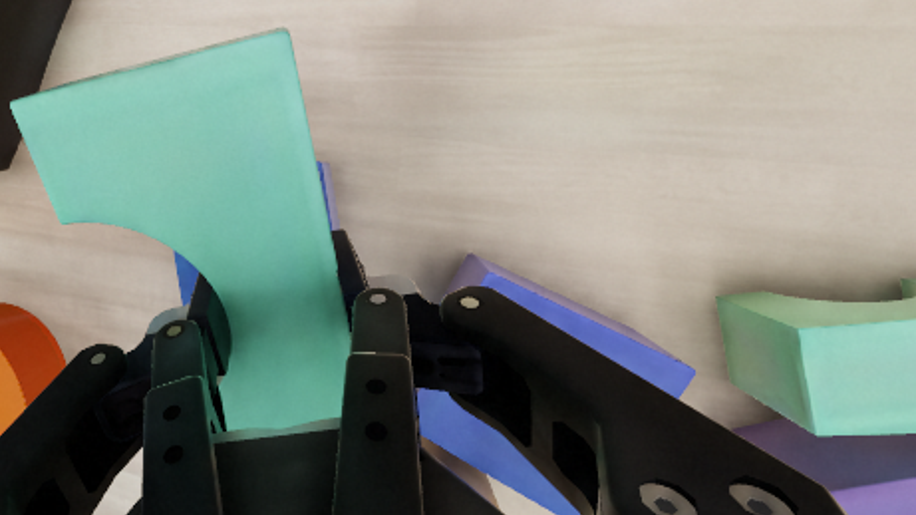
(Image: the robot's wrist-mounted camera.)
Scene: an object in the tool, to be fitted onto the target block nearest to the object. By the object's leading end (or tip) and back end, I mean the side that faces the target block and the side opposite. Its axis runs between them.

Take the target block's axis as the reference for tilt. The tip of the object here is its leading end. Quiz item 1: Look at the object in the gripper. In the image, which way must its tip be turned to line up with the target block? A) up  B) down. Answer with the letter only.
B
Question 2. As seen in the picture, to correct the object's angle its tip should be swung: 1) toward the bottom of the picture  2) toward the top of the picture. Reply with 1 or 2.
1
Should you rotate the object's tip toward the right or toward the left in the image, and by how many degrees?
Toward the right, 11.3°
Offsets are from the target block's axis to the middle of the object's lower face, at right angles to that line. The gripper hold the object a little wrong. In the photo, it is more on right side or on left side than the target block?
Right side
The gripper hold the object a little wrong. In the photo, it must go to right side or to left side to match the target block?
Left side
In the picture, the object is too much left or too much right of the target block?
Too much right
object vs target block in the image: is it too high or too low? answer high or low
high
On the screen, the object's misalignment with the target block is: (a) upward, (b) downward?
(a) upward
